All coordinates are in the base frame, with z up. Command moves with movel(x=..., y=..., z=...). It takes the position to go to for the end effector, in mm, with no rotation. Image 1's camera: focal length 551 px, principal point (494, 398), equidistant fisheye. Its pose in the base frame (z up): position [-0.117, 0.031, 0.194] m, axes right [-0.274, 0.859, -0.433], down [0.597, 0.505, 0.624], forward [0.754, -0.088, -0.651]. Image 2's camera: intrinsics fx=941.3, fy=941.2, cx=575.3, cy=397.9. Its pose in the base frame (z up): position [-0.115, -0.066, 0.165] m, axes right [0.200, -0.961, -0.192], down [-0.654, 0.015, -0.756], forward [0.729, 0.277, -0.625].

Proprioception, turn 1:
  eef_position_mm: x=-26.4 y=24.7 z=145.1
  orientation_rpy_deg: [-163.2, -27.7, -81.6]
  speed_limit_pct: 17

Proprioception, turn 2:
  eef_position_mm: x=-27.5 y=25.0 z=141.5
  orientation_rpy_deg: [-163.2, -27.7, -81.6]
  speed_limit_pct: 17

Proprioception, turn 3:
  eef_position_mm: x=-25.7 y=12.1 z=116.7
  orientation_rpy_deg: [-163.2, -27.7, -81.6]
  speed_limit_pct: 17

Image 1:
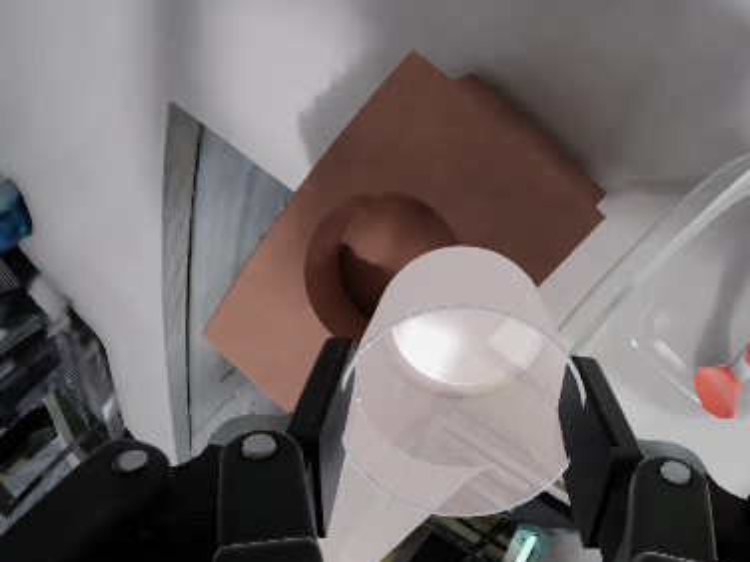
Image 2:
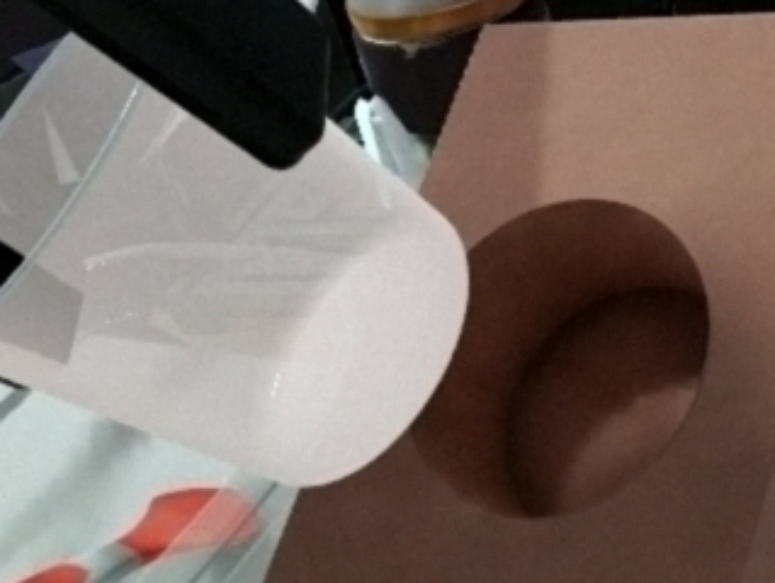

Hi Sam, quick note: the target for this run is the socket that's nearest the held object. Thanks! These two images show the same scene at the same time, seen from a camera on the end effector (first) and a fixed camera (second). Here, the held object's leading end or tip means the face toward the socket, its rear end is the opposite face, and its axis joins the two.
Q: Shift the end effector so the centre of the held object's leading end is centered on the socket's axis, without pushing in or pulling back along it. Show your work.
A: Now at x=-25.7 y=12.1 z=116.7
Move by x=-2.9 y=-25.9 z=4.2
x: -25.7 - 2.9 = -28.6
y: 12.1 - 25.9 = -13.8
z: 116.7 + 4.2 = 120.9
Final answer: movel(x=-28.6, y=-13.8, z=120.9)
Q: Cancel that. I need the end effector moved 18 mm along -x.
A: movel(x=-43.7, y=12.1, z=116.7)
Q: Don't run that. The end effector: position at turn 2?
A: x=-27.5 y=25.0 z=141.5
